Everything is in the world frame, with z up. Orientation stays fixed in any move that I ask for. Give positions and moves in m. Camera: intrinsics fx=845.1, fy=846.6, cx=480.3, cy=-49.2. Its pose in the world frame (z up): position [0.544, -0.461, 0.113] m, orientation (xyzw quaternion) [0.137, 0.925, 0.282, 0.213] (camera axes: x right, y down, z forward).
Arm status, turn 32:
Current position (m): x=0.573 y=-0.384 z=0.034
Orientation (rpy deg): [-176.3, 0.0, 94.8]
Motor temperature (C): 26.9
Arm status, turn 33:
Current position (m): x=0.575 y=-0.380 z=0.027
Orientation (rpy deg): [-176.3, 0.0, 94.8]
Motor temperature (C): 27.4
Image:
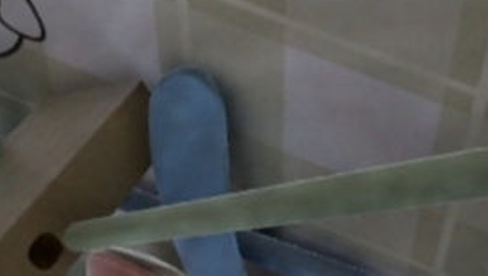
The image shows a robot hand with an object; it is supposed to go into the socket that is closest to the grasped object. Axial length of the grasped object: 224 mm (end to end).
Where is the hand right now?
x=0.575 y=-0.380 z=0.027
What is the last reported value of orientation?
[-176.3, 0.0, 94.8]
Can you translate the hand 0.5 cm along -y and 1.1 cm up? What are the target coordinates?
x=0.575 y=-0.385 z=0.038
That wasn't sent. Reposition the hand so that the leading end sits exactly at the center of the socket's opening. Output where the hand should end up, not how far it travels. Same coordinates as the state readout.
x=0.580 y=-0.380 z=0.030
